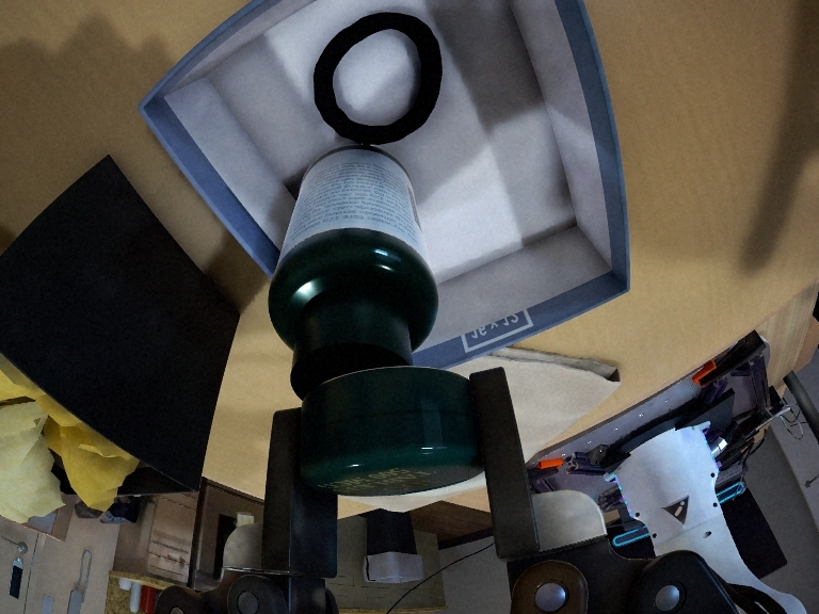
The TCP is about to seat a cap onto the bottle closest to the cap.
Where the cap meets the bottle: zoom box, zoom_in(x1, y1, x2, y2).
zoom_in(250, 250, 570, 570)
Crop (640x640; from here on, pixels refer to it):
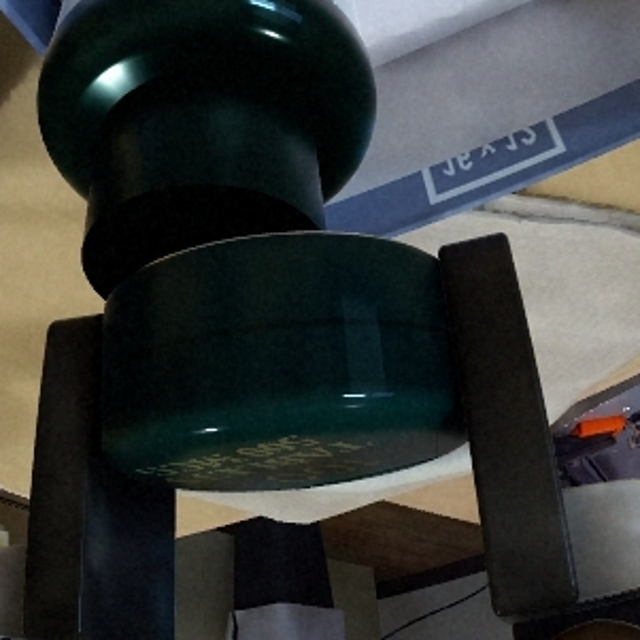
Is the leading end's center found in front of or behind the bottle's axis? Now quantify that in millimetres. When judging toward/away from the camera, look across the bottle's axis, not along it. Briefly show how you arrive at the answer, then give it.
Leading end at [280, 309], bottle at [205, 267]
Gap along the axis ≈ 9.2 mm
Pushed straight on, it lands at [275, 245]
Its miss has a component of 20.8 px toward the viewer
Scale that way ≈ 4.89 px/mm
Offset = 20.8 / 4.89 = 4.3 mm
Final answer: In front, 4.3 mm
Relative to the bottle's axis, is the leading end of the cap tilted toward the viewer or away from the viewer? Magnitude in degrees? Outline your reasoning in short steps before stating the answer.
If it were straight, the cap would be seen about 57° from end-on
It's seen about 69° from end-on
Its rear end leans 69 - 57 = 12° away from the viewer, so its leading end points toward the viewer
Final answer: Toward, 12 degrees
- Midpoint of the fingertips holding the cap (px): [289, 312]
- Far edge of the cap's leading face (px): [275, 362]
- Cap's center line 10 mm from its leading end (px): [288, 394]
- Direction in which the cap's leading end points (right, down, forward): [-0.11, -0.81, 0.58]
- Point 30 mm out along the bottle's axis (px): [209, 500]
